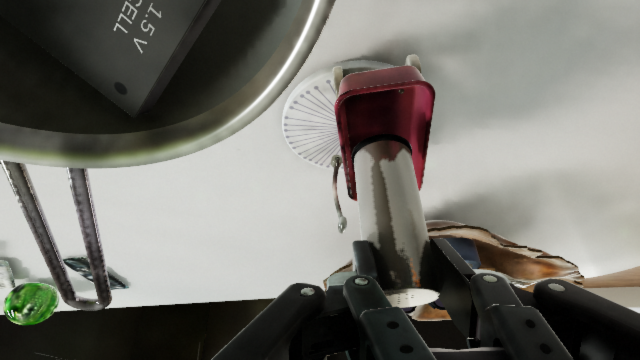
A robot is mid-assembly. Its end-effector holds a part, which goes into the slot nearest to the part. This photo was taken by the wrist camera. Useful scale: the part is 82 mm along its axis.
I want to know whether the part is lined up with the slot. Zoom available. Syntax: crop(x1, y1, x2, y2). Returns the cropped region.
crop(220, 10, 570, 360)
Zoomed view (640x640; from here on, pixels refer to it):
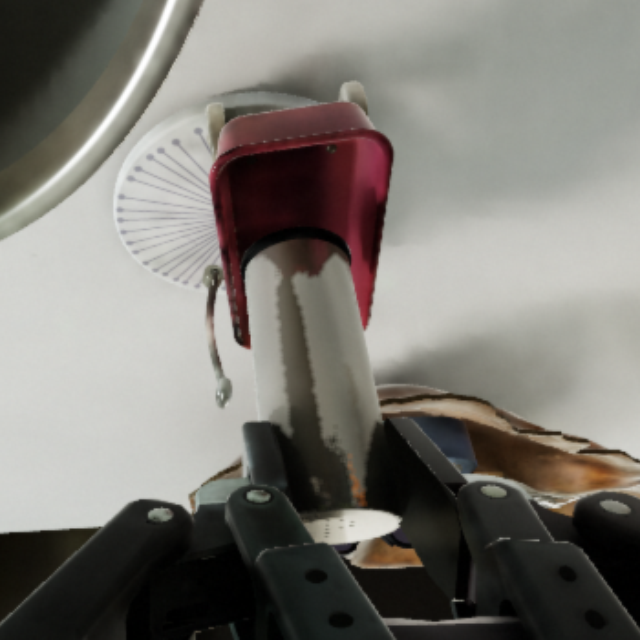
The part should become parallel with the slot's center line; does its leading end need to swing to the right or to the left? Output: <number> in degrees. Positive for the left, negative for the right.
1
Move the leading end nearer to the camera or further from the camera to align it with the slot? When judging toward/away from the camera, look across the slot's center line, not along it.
Further
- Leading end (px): [294, 261]
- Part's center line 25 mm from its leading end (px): [305, 329]
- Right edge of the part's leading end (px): [350, 252]
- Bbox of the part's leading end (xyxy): [240, 225, 349, 293]
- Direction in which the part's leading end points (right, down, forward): [-0.02, -0.83, 0.56]
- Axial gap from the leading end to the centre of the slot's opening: 3 mm
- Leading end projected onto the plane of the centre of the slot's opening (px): [293, 253]
